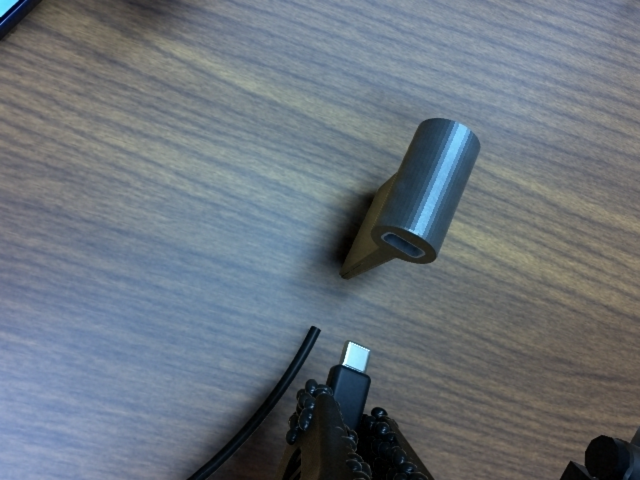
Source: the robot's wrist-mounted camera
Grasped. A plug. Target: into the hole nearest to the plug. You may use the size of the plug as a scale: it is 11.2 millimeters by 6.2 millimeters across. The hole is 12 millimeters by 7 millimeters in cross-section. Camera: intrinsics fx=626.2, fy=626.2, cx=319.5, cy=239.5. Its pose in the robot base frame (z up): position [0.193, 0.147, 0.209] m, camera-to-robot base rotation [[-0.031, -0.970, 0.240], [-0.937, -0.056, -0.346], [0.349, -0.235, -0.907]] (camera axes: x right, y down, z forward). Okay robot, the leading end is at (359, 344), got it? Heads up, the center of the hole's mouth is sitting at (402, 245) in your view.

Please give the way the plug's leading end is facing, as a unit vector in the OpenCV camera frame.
[0.28, -0.86, 0.42]
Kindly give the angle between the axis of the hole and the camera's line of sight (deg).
65°
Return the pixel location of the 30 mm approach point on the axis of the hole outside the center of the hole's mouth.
(364, 334)
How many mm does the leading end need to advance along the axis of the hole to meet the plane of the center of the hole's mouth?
33.7 mm
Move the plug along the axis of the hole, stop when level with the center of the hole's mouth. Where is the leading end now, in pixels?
(402, 242)
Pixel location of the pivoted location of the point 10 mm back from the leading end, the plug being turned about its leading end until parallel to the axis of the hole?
(344, 377)
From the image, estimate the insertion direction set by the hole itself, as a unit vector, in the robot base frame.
[0.89, -0.47, 0.00]
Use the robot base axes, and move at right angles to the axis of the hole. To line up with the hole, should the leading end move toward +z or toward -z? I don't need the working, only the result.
-z
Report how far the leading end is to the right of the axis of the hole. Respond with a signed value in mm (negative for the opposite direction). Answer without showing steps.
-0.4
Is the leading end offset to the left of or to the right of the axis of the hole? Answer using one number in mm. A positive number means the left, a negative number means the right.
0.4
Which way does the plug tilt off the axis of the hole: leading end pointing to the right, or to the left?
Left
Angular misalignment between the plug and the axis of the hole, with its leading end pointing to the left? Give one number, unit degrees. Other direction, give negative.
8
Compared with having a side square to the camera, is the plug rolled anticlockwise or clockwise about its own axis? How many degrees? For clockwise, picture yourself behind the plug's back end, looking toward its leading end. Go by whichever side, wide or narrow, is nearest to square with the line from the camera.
Clockwise, 22°
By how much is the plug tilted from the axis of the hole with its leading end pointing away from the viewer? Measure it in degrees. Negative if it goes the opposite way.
2
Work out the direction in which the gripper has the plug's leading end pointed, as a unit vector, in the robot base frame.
[0.93, -0.36, -0.08]
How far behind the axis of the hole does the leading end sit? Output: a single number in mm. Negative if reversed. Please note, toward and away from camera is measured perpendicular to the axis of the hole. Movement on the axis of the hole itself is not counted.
-1.8
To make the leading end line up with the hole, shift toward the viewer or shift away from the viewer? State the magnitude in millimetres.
Away, 1.8 mm
